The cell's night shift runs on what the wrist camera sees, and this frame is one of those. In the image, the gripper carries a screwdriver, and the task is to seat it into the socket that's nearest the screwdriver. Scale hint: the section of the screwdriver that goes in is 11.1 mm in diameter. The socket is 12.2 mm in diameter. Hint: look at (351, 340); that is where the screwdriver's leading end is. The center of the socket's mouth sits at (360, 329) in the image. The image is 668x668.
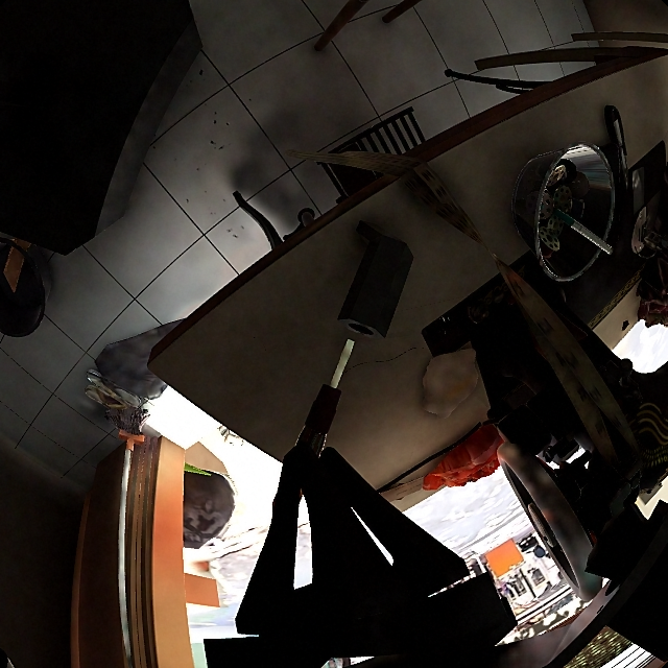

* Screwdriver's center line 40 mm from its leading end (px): (317, 424)
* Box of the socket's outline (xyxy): [348, 323, 373, 334]
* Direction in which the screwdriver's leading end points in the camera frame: [0.37, -0.92, 0.12]
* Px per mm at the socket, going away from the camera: 0.5
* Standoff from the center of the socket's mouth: 6.8 mm
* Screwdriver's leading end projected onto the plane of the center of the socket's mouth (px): (356, 326)
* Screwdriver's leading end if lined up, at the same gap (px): (355, 342)
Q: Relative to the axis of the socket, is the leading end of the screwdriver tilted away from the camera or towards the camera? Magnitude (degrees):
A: Towards, 4°
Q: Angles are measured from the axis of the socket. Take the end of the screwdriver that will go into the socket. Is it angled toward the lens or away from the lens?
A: Toward the lens
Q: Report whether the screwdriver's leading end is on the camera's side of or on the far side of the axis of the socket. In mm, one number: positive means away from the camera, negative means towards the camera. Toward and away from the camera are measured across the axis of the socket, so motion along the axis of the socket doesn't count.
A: -1.8
